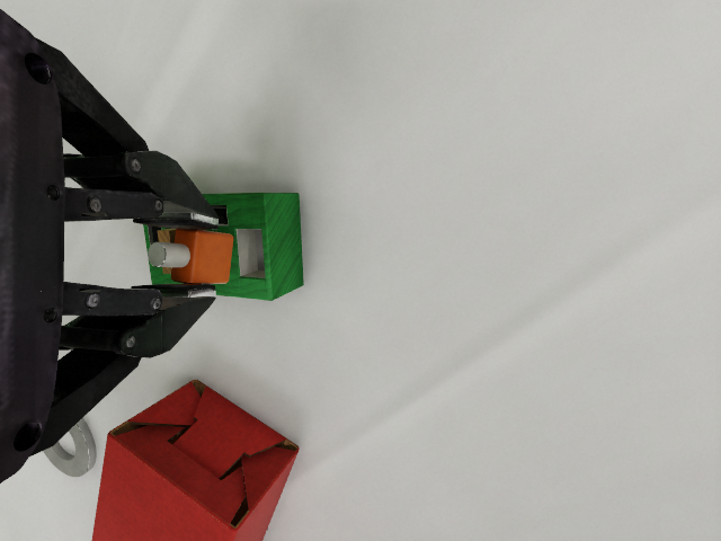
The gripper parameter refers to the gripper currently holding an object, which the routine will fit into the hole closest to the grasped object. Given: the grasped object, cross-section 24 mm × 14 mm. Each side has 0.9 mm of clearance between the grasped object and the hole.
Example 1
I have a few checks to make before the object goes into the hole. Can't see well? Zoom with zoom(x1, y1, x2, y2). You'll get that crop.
zoom(120, 180, 270, 330)
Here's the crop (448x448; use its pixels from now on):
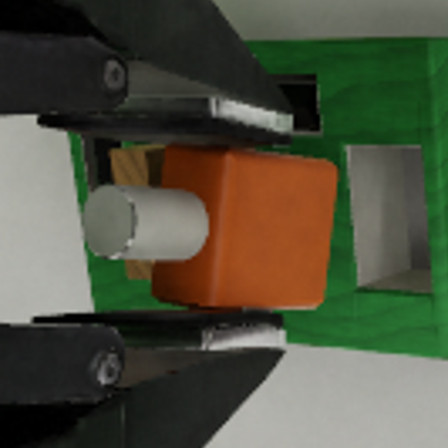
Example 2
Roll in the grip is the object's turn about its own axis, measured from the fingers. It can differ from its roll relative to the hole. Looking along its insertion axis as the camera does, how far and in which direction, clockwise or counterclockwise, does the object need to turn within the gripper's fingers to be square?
It needs to turn 6° counterclockwise in the fingers.
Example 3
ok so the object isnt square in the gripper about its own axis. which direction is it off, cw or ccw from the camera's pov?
cw
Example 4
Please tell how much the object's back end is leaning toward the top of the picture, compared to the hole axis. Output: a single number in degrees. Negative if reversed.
12
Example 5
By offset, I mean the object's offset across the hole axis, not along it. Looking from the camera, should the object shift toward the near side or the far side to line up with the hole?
Near side
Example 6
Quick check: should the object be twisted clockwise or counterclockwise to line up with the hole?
counterclockwise
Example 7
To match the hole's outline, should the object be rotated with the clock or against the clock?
against
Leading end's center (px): x=305, y=231
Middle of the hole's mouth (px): x=386, y=219
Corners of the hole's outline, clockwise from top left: x=341, y=143, x=420, y=144, x=431, y=295, x=354, y=289
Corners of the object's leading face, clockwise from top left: x=282, y=157, x=345, y=165, x=329, y=306, x=267, y=294
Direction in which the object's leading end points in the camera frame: [0.36, 0.00, 0.93]
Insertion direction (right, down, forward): [0.34, -0.20, 0.92]
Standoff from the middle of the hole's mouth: 16 mm
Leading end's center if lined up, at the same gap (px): x=324, y=234
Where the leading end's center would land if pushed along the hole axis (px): x=368, y=216
